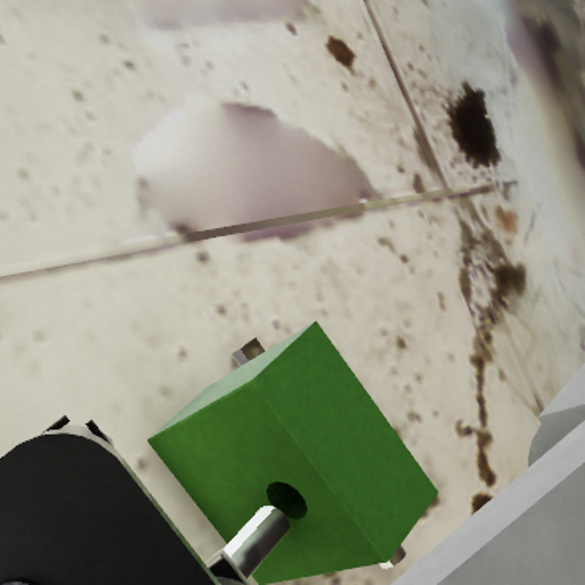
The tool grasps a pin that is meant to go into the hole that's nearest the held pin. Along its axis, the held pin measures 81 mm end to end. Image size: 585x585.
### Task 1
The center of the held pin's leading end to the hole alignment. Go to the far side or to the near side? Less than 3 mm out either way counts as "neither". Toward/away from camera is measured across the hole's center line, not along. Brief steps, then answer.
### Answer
Leading end at (274, 520), hole at (286, 500)
Gap along the axis ≈ 1.5 mm
Pushed straight in, it lands at (277, 516)
Its miss has a component of 18.0 px to the far side
Scale that way ≈ 2.35 px/mm
Offset = 18.0 / 2.35 = 7.7 mm
Answer: Near side

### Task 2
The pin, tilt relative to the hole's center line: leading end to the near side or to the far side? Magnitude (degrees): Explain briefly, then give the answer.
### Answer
If it were straight, the pin would be seen about 55° from end-on
It's seen about 51° from end-on
Its back end leans 55 - 51 = 4° to the near side, so its leading end points to the far side
Answer: Far side, 4°
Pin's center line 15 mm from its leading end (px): (242, 555)
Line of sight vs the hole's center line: 53°
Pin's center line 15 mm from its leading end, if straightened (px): (241, 557)
